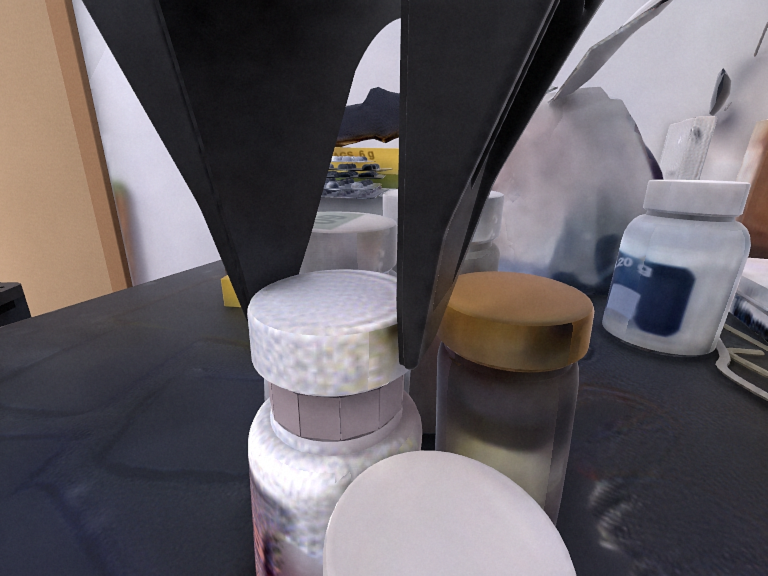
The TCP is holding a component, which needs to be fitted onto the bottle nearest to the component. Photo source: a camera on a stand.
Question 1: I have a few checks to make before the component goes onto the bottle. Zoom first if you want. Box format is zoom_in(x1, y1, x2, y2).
zoom_in(190, 180, 490, 480)
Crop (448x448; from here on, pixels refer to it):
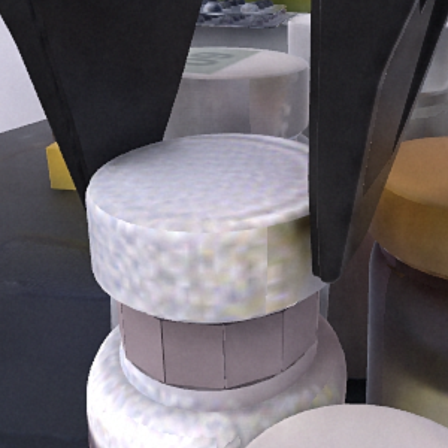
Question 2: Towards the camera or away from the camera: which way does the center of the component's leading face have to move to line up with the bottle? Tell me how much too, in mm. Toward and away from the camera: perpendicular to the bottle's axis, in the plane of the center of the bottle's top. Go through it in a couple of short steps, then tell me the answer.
Bottom at [220, 254], bottle at [219, 264]
Gap along the axis ≈ 2.7 mm
Pushed straight on, it lands at [221, 270]
Its miss has a component of 6.5 px towards the camera
Scale that way ≈ 3.27 px/mm
Offset = 6.5 / 3.27 = 2.0 mm
Final answer: 2.0 mm away
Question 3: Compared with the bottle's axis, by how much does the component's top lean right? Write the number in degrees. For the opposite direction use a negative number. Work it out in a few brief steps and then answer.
Bottom at [220, 254]
10 mm back along its center line: [218, 193]
If it were straight, that would be at [219, 193]
The difference has a component of 0.7 px left
At about 6.99 px/mm, that's 0.7 / 6.99 = 0.1 mm
Its top leans asin(0.1 / 10) = 1° that way, so its bottom points right
Final answer: -1
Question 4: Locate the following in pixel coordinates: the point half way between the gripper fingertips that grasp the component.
[214, 223]
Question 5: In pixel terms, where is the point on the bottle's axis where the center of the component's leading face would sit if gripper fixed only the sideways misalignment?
[219, 248]
